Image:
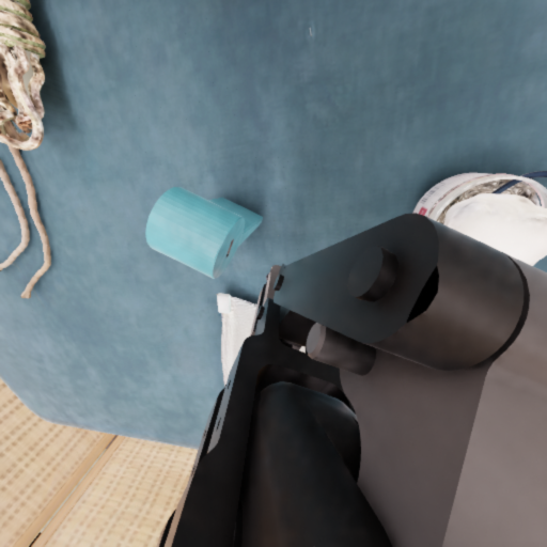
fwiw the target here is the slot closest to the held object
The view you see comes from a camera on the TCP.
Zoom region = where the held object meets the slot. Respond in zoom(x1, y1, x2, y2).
zoom(190, 200, 300, 310)
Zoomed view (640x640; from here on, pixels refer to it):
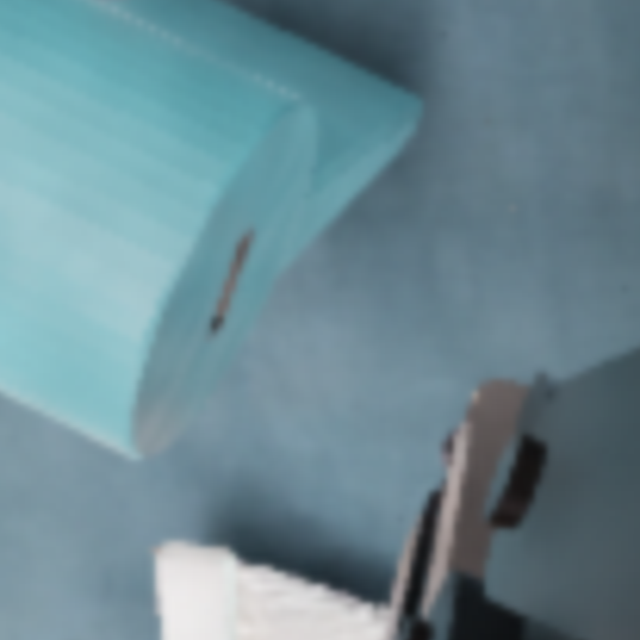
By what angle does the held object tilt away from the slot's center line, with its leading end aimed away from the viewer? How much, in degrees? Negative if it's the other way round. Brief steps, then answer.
If it were straight, the held object would be seen about 88° from end-on
It's seen about 88° from end-on
Its back end leans 88 - 88 = 0°
Answer: 0
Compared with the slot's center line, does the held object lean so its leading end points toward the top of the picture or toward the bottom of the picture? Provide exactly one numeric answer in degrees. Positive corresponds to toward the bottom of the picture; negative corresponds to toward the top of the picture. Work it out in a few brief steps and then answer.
Leading end at (444,441)
10 mm back along its center line: (539,486)
If it were straight, that would be at (538,487)
The difference has a component of 1.4 px toward the top of the picture
At about 10.44 px/mm, that's 1.4 / 10.44 = 0.1 mm
Its back end leans asin(0.1 / 10) = 1° that way, so its leading end points toward the bottom of the picture
Answer: +1
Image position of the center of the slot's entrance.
(230,284)
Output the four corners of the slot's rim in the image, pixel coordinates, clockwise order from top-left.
(240,241), (254,229), (221,325), (206,339)
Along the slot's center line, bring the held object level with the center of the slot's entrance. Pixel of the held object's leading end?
(209,326)
